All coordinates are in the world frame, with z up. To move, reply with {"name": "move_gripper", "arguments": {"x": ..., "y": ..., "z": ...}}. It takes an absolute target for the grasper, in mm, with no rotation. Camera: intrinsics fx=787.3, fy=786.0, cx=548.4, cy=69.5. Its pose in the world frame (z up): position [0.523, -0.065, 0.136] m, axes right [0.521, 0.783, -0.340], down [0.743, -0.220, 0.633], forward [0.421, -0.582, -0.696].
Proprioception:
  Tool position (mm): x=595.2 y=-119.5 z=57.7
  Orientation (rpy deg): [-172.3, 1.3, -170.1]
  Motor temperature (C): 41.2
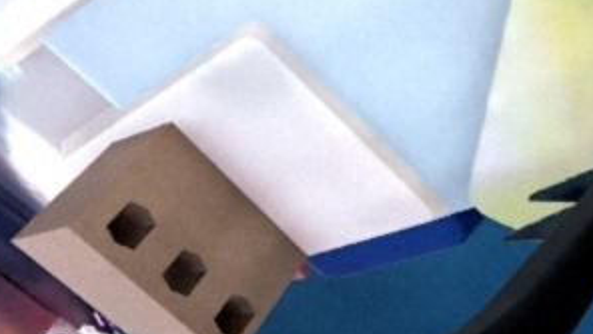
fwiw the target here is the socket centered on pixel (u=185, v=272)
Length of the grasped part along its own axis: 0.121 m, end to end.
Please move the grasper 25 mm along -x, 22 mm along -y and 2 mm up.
{"name": "move_gripper", "arguments": {"x": 570.2, "y": -141.5, "z": 59.7}}
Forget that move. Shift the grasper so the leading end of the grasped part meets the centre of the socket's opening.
{"name": "move_gripper", "arguments": {"x": 608.8, "y": -271.3, "z": 46.5}}
